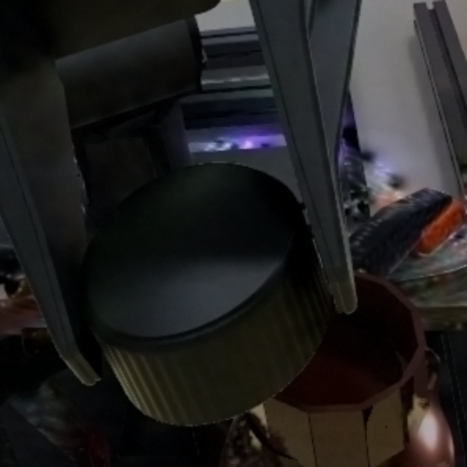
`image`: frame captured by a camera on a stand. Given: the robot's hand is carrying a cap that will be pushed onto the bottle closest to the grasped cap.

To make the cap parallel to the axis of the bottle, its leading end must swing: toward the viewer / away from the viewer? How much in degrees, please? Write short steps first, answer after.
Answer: Leading end at (224, 327)
20 mm back along its center line: (189, 245)
If it were straight, that would be at (204, 237)
The difference has a component of 4.6 px toward the viewer
At about 4.3 px/mm, that's 4.6 / 4.3 = 1.1 mm
Its upper end leans asin(1.1 / 20) = 3° that way, so its leading end points away from the viewer
Answer: 3 deg toward
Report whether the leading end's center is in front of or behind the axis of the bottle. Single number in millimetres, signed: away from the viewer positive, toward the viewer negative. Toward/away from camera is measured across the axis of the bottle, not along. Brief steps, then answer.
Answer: Leading end at (224, 327), bottle at (328, 333)
Gap along the axis ≈ 11.5 mm
Pushed straight on, it lands at (234, 373)
Its miss has a component of 25.4 px toward the viewer
Scale that way ≈ 4.48 px/mm
Offset = 25.4 / 4.48 = 5.7 mm
Answer: -5.7
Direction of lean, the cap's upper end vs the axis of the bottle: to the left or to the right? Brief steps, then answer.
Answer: Leading end at (224, 327)
20 mm back along its center line: (189, 245)
If it were straight, that would be at (204, 237)
The difference has a component of 15.9 px to the left
At about 6.41 px/mm, that's 15.9 / 6.41 = 2.5 mm
Its upper end leans asin(2.5 / 20) = 7° that way, so its leading end points to the right
Answer: Left
